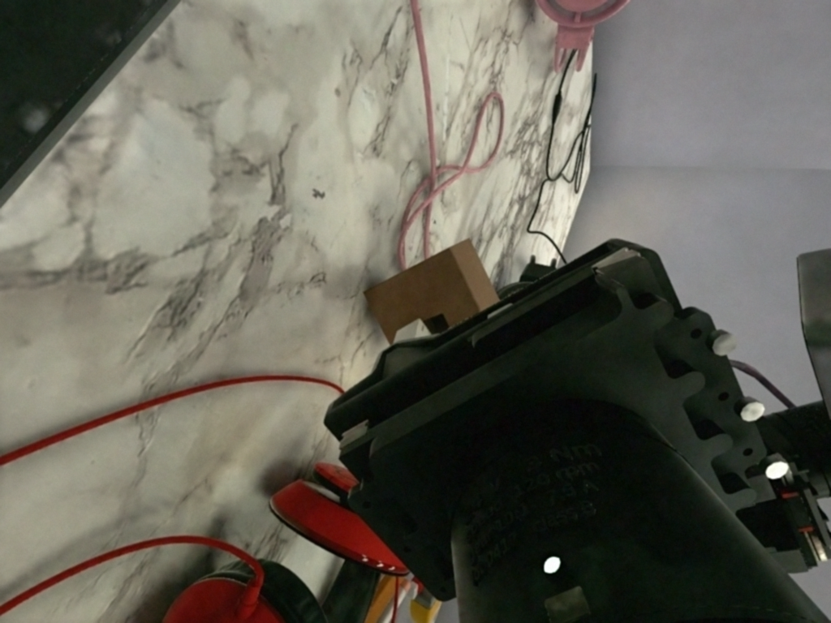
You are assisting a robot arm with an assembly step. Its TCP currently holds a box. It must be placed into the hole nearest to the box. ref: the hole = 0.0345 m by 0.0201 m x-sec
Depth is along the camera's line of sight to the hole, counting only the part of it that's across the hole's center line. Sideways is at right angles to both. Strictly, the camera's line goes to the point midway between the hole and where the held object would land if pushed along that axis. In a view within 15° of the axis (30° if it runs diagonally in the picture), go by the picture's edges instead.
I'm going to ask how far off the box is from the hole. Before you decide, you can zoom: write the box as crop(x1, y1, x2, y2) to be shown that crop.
crop(370, 250, 500, 380)
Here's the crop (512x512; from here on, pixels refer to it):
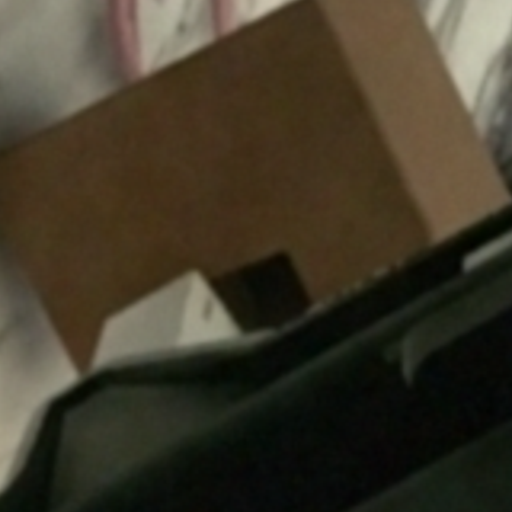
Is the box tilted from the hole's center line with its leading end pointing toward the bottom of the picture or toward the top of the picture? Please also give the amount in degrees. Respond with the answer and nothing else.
Up, 19°
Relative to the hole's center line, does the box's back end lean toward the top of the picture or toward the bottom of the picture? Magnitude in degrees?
Down, 19°
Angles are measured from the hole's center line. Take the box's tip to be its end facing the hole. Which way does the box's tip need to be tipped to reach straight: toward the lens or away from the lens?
Toward the lens, by 17°.
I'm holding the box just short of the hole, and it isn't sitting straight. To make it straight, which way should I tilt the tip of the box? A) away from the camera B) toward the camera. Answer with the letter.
B
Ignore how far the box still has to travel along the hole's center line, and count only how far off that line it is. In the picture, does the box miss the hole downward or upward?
It misses upward in the picture.
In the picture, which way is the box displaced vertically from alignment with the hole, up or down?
Up
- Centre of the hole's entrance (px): [285, 366]
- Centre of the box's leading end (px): [208, 373]
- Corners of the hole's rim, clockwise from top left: [189, 287], [285, 249], [384, 448], [284, 476]
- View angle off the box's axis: 29°
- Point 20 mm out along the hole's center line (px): [221, 420]
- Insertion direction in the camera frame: [0.52, -0.34, 0.78]
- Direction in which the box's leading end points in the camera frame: [0.11, -0.41, 0.91]
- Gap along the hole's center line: 19.9 mm
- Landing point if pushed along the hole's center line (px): [273, 322]
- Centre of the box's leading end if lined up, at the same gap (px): [221, 420]
